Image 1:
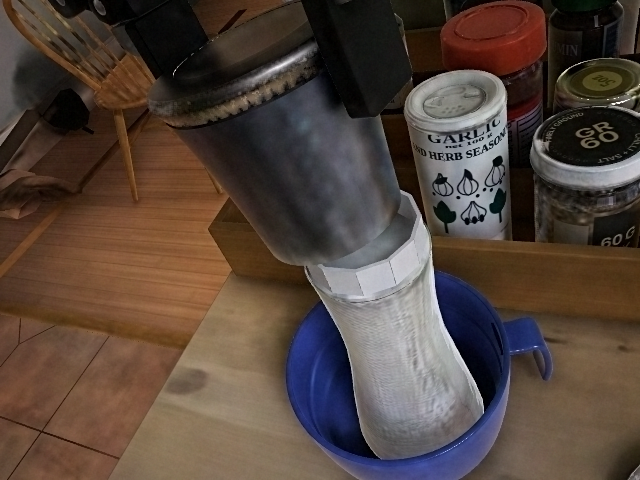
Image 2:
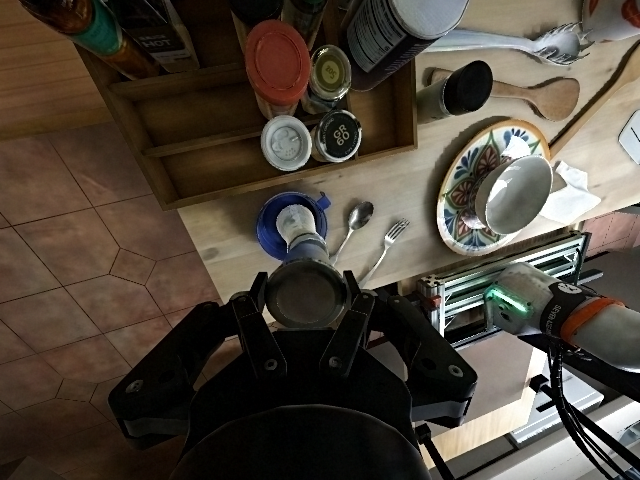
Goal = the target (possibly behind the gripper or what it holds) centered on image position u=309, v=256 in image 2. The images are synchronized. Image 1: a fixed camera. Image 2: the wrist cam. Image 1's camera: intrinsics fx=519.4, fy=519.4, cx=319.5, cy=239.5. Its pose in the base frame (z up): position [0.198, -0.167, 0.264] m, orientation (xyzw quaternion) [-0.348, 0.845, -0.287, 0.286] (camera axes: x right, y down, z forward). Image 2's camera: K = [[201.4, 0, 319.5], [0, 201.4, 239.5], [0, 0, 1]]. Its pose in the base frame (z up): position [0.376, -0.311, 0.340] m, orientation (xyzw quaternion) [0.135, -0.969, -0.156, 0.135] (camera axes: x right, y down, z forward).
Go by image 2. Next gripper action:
Swing the grasped object's back end 9° right and 6° away from the camera, pivoting on its leading end. Shift the grasped object 6.0 mm right and 3.8 mm towards the camera. Then guide it straight on.
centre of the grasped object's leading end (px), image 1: [333, 216]
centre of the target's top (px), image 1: [357, 224]
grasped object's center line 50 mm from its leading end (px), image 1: [267, 82]
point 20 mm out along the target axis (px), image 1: [343, 180]
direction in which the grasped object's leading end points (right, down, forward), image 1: [0.39, 0.74, 0.54]
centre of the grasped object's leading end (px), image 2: [306, 264]
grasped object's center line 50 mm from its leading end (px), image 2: [306, 289]
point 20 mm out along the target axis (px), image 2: [313, 264]
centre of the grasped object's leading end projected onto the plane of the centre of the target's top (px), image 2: [305, 261]
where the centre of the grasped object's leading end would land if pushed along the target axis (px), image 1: [338, 232]
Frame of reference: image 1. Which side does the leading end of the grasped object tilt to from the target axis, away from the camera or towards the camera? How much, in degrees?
towards, 9°
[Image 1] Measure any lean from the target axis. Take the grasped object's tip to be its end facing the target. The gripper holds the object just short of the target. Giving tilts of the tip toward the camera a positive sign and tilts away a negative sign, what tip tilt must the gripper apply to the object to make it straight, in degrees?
-9°
